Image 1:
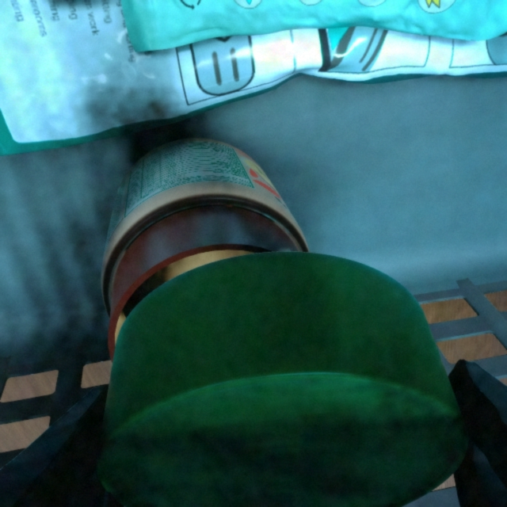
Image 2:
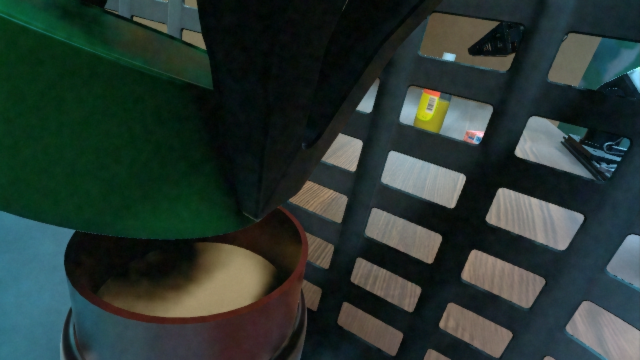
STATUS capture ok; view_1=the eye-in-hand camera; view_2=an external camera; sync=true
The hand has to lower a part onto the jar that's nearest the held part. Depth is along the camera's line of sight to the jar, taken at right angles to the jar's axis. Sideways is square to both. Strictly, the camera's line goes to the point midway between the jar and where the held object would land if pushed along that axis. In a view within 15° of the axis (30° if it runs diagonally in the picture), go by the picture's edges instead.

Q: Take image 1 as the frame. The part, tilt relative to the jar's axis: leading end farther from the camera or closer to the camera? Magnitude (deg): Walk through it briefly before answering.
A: If it were straight, the part would be seen about 45° from end-on
It's seen about 56° from end-on
Its back end leans 56 - 45 = 11° farther from the camera, so its leading end points closer to the camera
So: 11 degrees closer
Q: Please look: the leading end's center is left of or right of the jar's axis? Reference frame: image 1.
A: right
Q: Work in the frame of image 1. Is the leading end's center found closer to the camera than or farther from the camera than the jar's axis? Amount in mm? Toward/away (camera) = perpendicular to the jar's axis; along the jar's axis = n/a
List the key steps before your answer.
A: Image 1: leading end at (272, 363), jar at (221, 339)
Image 2: leading end at (132, 150), jar at (200, 234)
Let g be the gap along the axis, d the offset away from image 1's camera, and s the offset to the right in image 1
s ≈ 10.6 mm
In image 1 it looks 7.4 mm out along the axis: 0.66 g + 0.75 d - 0.05 s = 7.4
In image 2 it looks -14.9 mm across the axis (right is positive): 0.65 d - 0.76 s = -14.9
Solving: g = 24.0 mm, d = -10.5 mm
So: 10.5 mm closer
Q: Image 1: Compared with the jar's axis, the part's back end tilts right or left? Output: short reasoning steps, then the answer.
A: Leading end at (272, 363)
20 mm back along its center line: (281, 453)
If it were straight, that would be at (297, 439)
The difference has a component of 18.4 px left
At about 5.4 px/mm, that's 18.4 / 5.4 = 3.4 mm
Its back end leans asin(3.4 / 20) = 10° that way, so its leading end points right
So: left
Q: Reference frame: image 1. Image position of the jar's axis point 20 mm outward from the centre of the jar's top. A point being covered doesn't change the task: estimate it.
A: (232, 394)
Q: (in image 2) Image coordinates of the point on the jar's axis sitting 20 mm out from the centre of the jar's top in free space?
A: (202, 167)
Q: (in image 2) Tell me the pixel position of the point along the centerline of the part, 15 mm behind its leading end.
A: (149, 86)
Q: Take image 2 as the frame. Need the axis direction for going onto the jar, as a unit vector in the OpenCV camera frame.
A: [-0.17, 0.89, 0.41]
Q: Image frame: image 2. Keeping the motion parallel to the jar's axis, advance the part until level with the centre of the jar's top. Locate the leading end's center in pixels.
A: (137, 239)
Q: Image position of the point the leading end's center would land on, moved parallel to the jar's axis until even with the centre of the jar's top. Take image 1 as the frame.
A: (252, 298)
